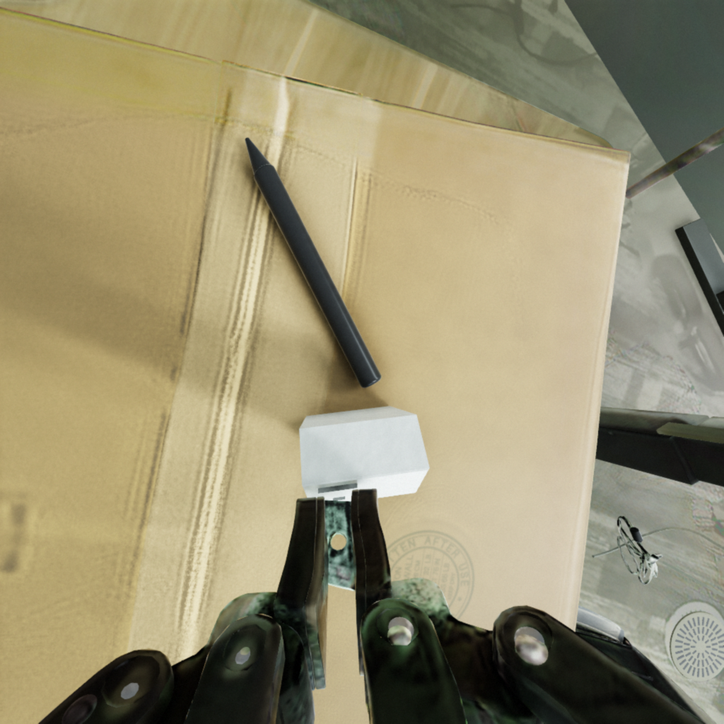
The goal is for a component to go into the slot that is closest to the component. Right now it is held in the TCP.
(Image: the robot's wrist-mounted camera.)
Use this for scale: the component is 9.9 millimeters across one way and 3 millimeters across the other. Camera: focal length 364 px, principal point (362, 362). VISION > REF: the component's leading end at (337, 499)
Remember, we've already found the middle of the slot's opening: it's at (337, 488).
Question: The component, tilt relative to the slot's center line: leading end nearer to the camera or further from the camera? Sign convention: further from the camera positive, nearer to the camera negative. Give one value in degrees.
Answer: +5
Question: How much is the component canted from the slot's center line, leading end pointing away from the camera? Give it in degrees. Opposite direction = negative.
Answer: +5
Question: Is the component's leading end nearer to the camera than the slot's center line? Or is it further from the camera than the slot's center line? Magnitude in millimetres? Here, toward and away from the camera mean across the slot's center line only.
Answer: further, 1.8 mm
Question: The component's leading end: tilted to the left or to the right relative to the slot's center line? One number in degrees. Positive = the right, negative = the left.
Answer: +4
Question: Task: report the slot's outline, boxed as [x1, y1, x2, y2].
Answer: [316, 482, 357, 493]
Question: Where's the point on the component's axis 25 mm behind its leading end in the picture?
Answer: (340, 590)
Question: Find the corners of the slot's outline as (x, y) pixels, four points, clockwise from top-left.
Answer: (316, 488), (357, 482), (357, 488), (318, 493)
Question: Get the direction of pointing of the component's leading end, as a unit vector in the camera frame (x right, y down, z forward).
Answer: [-0.08, -0.78, 0.62]
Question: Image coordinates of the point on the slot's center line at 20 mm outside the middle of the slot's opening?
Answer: (344, 557)
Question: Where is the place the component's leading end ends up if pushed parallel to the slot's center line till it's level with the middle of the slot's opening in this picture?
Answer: (336, 490)
